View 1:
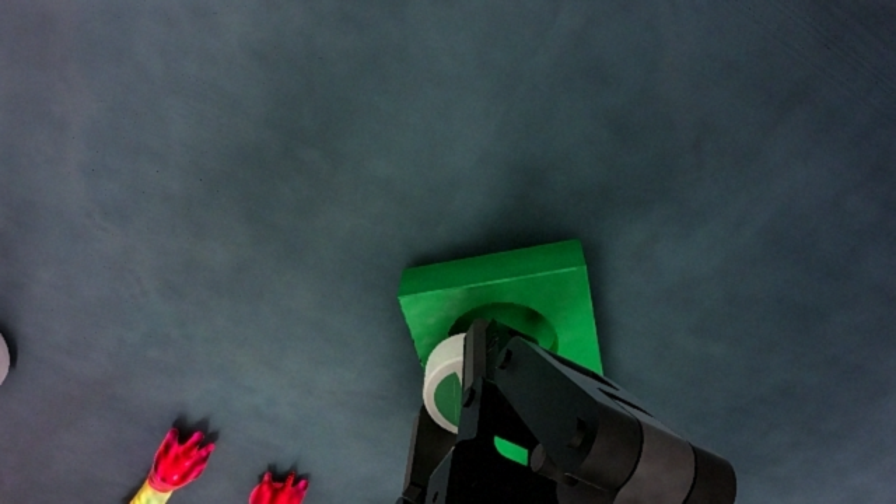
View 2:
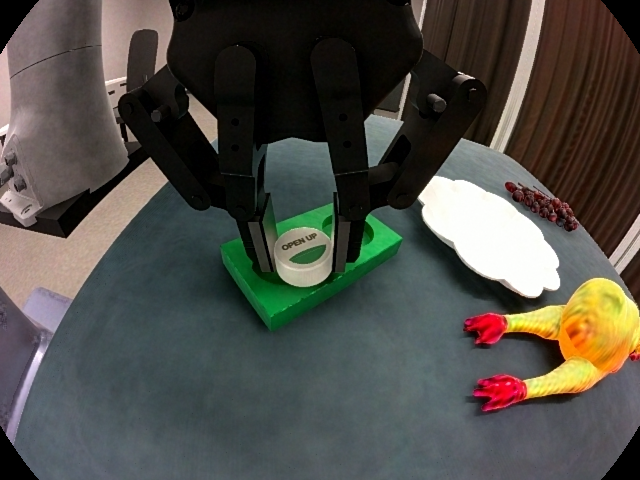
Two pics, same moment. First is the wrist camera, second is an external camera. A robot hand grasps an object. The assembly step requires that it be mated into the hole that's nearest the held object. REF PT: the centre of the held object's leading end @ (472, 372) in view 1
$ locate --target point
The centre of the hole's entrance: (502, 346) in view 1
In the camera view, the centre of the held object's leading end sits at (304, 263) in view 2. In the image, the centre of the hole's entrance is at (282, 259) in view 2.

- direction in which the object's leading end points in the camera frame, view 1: [0.06, -0.41, 0.91]
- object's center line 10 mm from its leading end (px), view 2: (303, 251)
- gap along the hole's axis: 2.8 mm
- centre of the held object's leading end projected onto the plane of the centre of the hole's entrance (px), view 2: (304, 267)
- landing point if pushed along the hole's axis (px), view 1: (473, 367)
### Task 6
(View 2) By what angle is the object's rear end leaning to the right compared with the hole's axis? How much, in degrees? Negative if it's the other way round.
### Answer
-8.1
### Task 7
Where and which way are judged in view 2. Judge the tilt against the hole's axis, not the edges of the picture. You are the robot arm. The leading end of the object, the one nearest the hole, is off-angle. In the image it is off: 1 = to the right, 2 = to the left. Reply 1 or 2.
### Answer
1
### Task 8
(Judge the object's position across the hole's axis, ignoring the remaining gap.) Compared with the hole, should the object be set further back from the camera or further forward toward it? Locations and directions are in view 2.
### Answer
Further back
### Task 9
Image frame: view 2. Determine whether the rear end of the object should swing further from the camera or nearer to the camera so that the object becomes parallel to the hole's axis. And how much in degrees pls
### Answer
further, 3.9 degrees
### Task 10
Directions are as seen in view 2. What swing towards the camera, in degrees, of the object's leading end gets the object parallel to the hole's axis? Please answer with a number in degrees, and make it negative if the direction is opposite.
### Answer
3.9
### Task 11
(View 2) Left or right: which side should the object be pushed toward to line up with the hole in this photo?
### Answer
left
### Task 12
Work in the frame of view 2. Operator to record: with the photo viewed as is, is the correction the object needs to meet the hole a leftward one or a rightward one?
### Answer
Leftward
